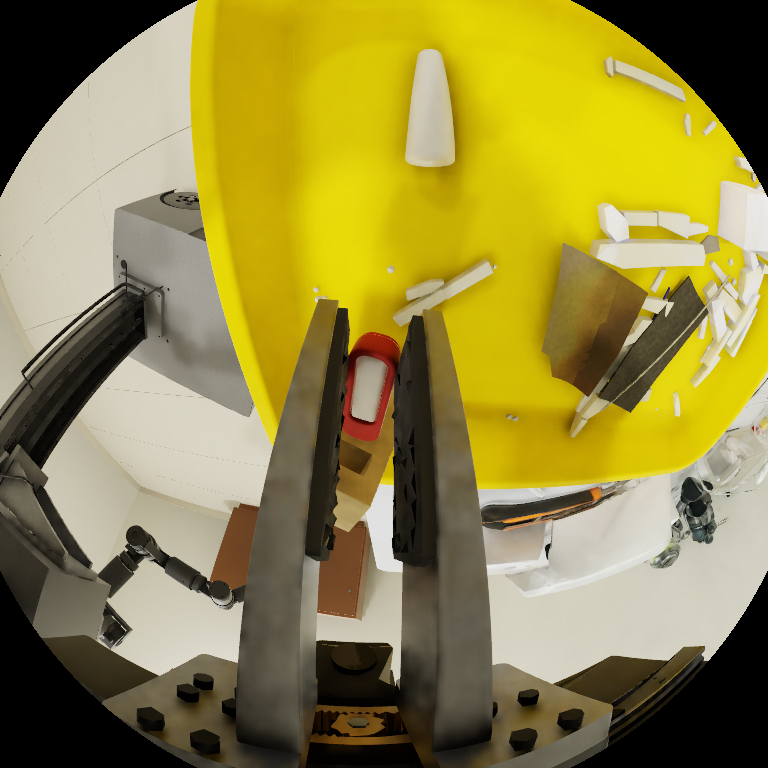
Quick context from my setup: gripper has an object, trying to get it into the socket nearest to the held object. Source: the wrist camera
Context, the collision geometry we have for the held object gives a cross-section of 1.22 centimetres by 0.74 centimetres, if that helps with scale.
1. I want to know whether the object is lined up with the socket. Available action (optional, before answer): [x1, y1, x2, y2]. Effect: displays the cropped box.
[260, 280, 460, 480]
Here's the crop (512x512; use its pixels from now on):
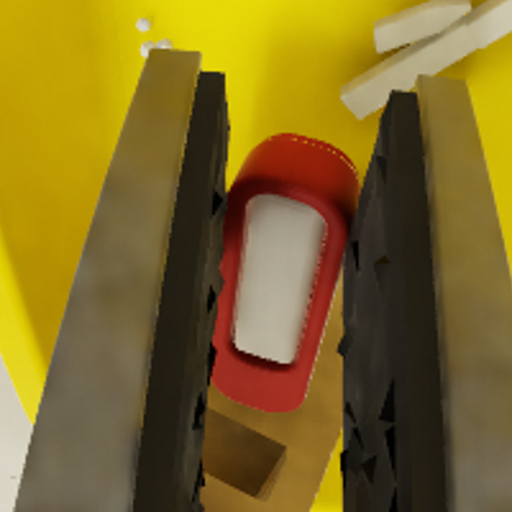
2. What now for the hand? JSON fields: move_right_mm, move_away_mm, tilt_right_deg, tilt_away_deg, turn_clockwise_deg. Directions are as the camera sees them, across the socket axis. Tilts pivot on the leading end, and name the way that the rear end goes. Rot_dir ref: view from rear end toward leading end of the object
{"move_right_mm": 0.4, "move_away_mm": -1.9, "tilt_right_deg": 8, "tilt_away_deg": 8, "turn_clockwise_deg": 6}
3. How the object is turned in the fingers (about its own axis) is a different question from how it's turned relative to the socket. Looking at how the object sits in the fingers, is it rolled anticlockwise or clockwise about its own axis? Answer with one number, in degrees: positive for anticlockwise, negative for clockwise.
-13.6
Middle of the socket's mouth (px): (230, 451)
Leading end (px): (260, 386)
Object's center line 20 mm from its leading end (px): (278, 288)
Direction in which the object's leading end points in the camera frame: [-0.16, 0.65, 0.74]
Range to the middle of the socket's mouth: 10.7 cm
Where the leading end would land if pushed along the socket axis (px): (233, 440)
